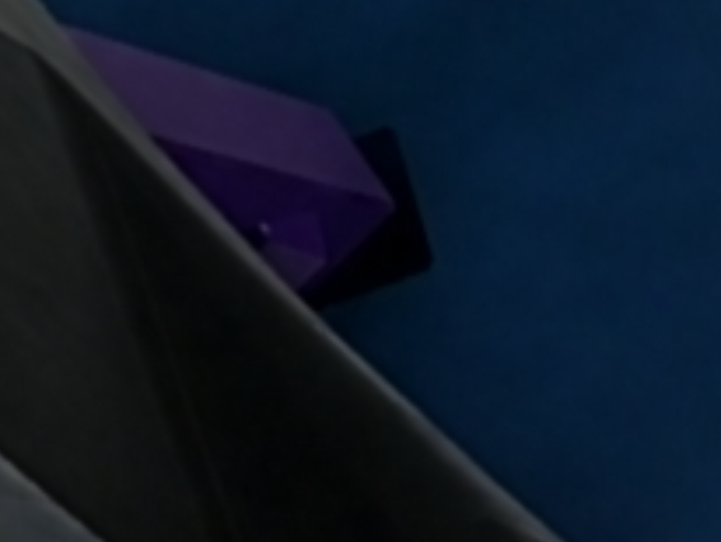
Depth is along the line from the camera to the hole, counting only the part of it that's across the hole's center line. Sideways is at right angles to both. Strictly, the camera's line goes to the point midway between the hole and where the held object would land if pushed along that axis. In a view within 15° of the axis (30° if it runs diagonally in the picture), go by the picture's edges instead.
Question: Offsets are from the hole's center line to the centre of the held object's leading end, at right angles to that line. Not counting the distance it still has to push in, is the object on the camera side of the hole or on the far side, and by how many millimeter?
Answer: On the camera side, 2.7 mm.
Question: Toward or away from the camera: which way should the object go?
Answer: Away from the camera
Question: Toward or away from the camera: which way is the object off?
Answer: Toward the camera
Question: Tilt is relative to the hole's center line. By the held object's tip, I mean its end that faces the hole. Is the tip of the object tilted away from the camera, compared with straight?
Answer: Yes
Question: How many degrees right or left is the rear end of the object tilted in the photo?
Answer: 23° left.
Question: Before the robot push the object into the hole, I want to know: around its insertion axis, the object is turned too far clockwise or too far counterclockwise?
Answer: Too far counterclockwise
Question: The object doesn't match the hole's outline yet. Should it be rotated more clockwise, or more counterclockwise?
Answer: It should be rotated more clockwise.
